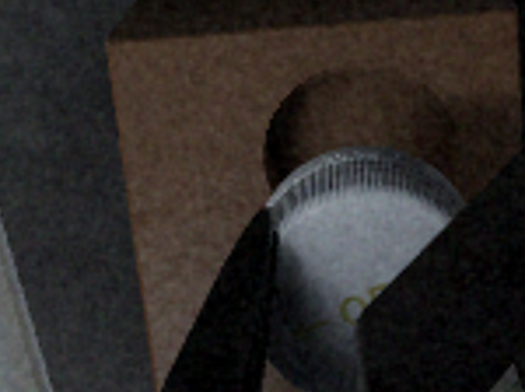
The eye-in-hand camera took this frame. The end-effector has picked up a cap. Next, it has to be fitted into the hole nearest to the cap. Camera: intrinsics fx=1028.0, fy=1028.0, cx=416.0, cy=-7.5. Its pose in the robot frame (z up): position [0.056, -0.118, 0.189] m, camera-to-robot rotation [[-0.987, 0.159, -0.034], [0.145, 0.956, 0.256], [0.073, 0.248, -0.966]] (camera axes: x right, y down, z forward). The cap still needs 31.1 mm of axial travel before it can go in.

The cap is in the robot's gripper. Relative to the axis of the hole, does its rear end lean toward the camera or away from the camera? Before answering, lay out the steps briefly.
If it were straight, the cap would be seen about 28° from end-on
It's seen about 24° from end-on
Its rear end leans 28 - 24 = 4° toward the camera, so its leading end points away from the camera
Answer: Toward

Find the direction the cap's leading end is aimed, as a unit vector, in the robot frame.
[0.02, 0.07, -1.00]

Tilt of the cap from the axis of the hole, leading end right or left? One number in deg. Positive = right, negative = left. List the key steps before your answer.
Leading end at (365, 249)
10 mm back along its center line: (367, 282)
If it were straight, that would be at (367, 287)
The difference has a component of 0.7 px right
At about 7.87 px/mm, that's 0.7 / 7.87 = 0.1 mm
Its rear end leans asin(0.1 / 10) = 1° that way, so its leading end points left
Answer: -1

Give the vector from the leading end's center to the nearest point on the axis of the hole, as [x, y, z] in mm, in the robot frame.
[-0.3, -0.1, 0.0]

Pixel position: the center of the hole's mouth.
(362, 156)

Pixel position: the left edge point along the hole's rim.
(263, 162)

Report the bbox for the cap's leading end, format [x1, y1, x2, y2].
[255, 145, 473, 349]

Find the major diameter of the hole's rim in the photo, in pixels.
197

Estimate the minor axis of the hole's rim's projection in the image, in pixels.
181

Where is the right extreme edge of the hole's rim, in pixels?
(459, 150)

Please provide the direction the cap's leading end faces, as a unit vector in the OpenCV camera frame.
[-0.08, -0.18, 0.98]

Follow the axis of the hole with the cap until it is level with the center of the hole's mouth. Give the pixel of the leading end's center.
(360, 157)
